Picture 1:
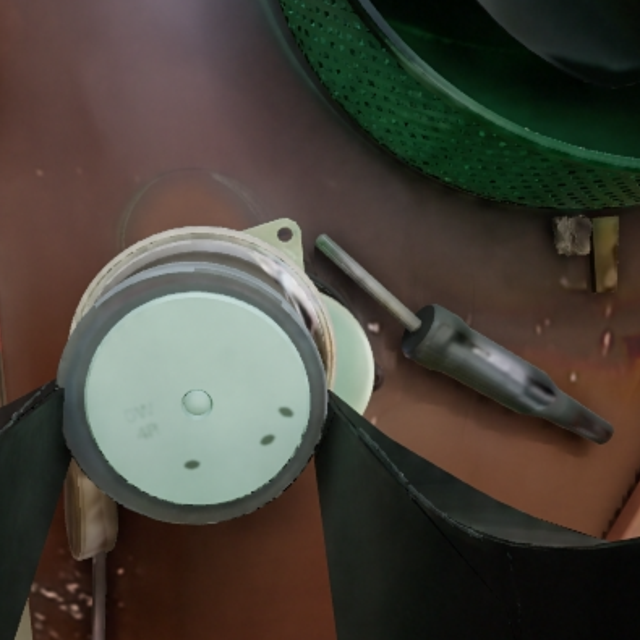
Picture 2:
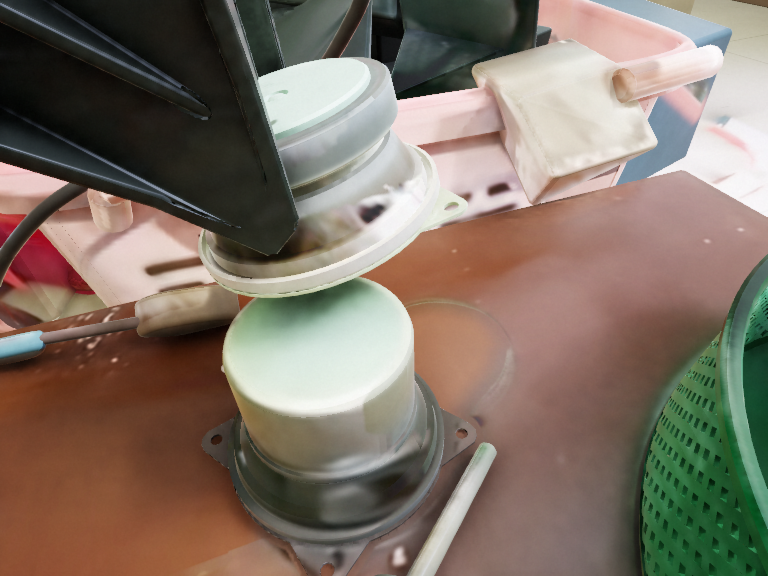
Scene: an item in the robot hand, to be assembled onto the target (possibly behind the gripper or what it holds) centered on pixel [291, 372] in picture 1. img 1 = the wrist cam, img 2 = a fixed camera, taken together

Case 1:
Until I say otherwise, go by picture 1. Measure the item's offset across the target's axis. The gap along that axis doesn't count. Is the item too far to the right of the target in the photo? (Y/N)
N

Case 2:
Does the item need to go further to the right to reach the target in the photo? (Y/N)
Y

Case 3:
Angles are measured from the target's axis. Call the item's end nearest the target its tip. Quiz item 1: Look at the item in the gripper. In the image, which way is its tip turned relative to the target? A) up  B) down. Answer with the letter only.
A

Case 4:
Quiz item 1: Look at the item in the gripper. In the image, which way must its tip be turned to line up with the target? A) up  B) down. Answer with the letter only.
B

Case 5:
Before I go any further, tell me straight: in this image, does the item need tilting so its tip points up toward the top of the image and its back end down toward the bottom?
No

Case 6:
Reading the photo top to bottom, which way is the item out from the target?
Toward the top

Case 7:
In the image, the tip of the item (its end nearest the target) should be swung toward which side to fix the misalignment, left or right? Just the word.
left
